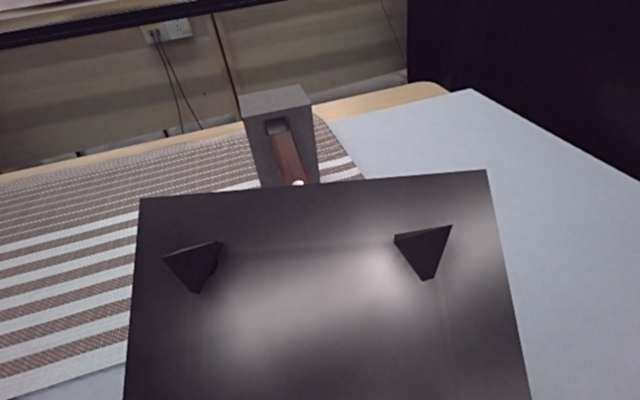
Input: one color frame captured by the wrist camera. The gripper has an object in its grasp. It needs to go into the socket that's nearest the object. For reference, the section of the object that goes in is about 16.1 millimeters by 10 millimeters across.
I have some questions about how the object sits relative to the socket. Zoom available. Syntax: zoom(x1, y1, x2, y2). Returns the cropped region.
zoom(220, 90, 320, 190)
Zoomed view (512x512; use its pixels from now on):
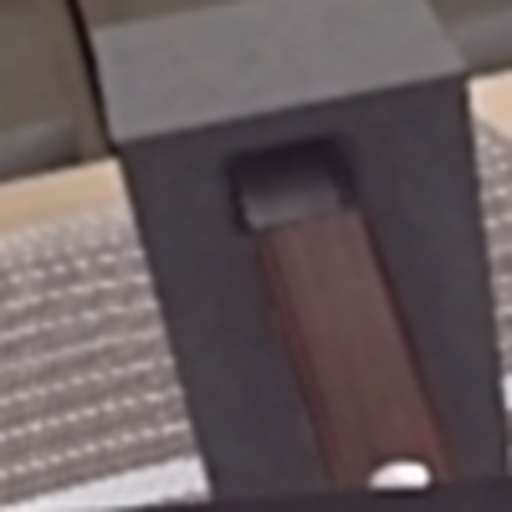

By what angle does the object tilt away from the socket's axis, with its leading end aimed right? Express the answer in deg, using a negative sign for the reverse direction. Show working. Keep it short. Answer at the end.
Leading end at (315, 247)
50 mm back along its center line: (386, 459)
If it were straight, that would be at (389, 455)
The difference has a component of 4.4 px left
At about 8.96 px/mm, that's 4.4 / 8.96 = 0.5 mm
Its tail end leans asin(0.5 / 50) = 1° that way, so its leading end points right
=> 1

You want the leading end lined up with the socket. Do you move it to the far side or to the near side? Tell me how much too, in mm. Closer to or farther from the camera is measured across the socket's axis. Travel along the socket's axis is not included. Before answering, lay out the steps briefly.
Leading end at (315, 247), socket at (292, 183)
Gap along the axis ≈ 11.6 mm
Pushed straight in, it lands at (301, 208)
Its miss has a component of 27.4 px to the far side
Scale that way ≈ 6.61 px/mm
Offset = 27.4 / 6.61 = 4.1 mm
=> near side, 4.1 mm

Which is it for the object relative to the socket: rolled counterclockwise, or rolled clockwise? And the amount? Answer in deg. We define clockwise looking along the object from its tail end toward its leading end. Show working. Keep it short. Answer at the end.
Across its leading end, its midline runs from (261, 259) to (368, 235)
Matched to the socket, that would run from (261, 258) to (368, 235)
So it's rolled about 1° counterclockwise
=> counterclockwise, 1°

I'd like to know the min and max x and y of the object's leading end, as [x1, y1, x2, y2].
[257, 208, 371, 285]

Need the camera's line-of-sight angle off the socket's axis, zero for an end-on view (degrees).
26°
